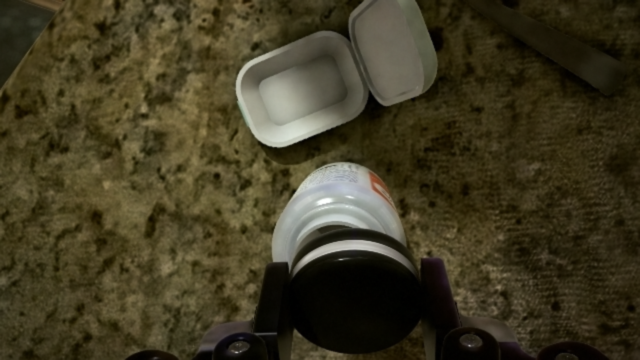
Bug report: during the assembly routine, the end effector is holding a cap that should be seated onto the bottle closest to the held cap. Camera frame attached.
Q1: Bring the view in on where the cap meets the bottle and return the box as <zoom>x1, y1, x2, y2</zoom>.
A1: <zoom>250, 140, 470, 360</zoom>
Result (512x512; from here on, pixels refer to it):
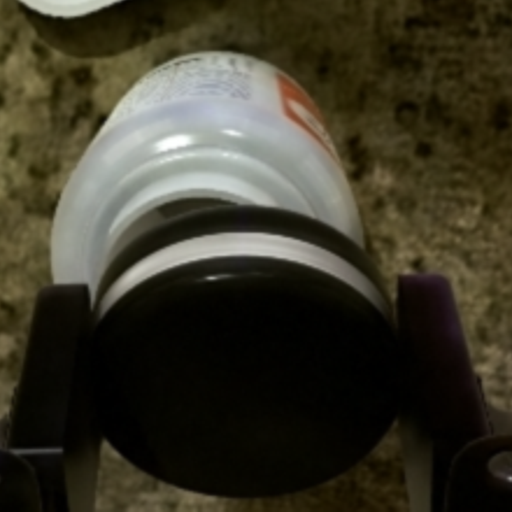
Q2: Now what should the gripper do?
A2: Swing the cap's back end 2° left and 26° toward the camera, pivoting on its leading end. Move the cap 6 mm left. Then guide it straight on.
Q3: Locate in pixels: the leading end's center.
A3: (242, 319)
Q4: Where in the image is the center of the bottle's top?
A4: (200, 298)
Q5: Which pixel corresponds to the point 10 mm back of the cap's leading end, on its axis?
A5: (242, 373)
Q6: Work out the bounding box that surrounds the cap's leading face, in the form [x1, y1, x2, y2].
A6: [93, 201, 392, 422]
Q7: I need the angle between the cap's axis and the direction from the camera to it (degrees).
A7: 44°
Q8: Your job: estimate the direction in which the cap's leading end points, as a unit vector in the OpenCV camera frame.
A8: [0.04, -0.56, 0.83]
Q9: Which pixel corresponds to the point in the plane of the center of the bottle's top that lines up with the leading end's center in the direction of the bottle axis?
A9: (242, 297)
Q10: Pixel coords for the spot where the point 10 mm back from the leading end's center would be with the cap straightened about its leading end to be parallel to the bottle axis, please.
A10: (241, 342)
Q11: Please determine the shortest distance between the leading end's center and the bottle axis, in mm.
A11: 6 mm
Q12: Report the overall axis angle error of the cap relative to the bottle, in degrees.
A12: 26°
